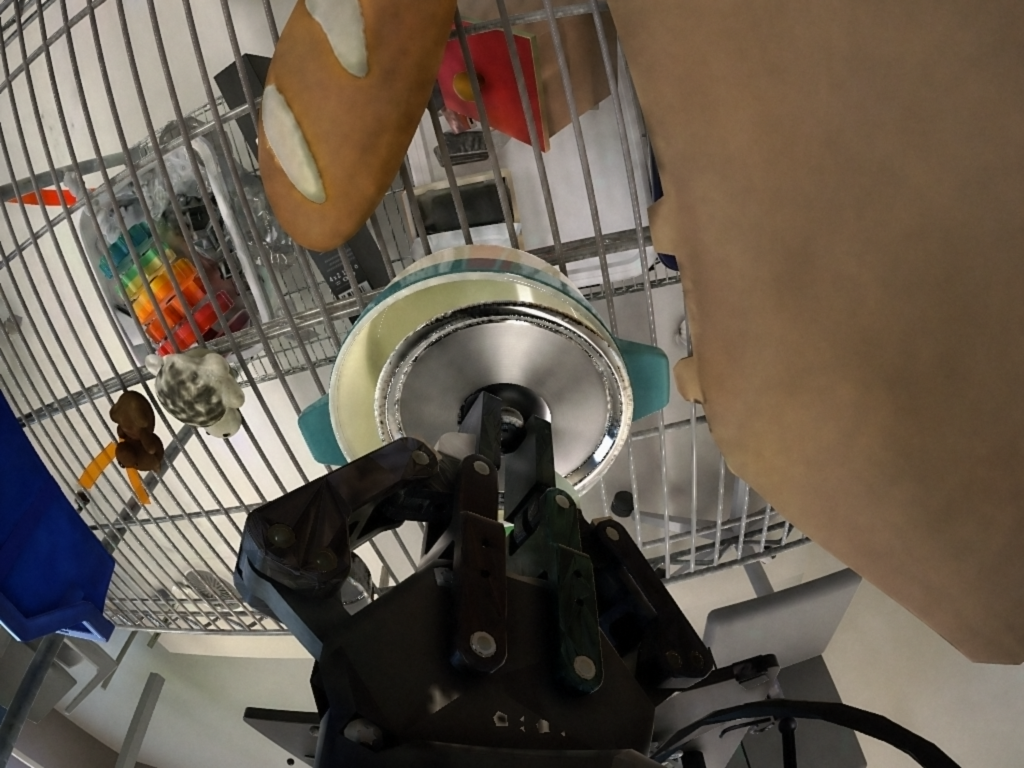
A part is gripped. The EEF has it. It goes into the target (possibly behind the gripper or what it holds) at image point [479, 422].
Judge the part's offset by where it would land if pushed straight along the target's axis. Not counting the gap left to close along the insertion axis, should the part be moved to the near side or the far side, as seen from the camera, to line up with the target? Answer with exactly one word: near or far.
far
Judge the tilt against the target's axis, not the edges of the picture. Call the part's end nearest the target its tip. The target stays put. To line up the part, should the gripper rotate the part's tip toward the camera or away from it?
Rotate the tip 3.2° away from the camera.
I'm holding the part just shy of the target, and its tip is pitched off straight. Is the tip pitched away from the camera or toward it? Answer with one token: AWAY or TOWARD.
TOWARD
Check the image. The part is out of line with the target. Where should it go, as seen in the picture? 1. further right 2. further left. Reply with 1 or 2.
2
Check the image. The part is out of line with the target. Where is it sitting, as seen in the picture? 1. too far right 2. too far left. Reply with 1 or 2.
1
